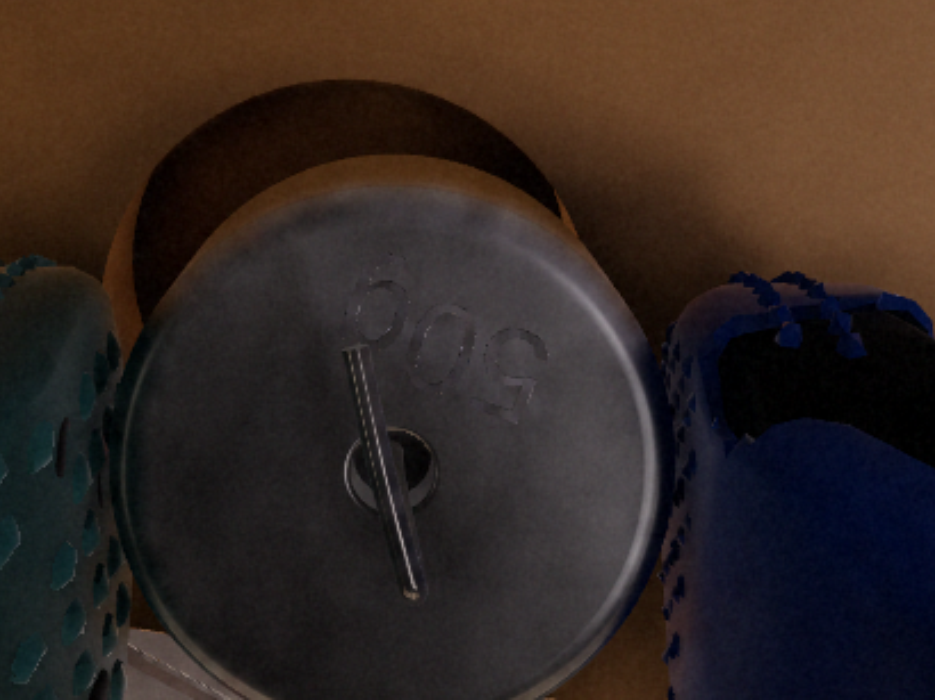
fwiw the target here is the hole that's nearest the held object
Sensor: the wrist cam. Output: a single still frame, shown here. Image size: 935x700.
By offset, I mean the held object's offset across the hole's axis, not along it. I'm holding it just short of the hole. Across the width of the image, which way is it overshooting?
To the right.
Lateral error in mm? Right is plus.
2.4 mm
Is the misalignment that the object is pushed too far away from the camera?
Yes
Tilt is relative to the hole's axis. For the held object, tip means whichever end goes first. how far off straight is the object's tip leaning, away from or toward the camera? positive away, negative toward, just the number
+4.9°
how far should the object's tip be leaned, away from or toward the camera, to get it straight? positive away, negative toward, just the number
-4.9°
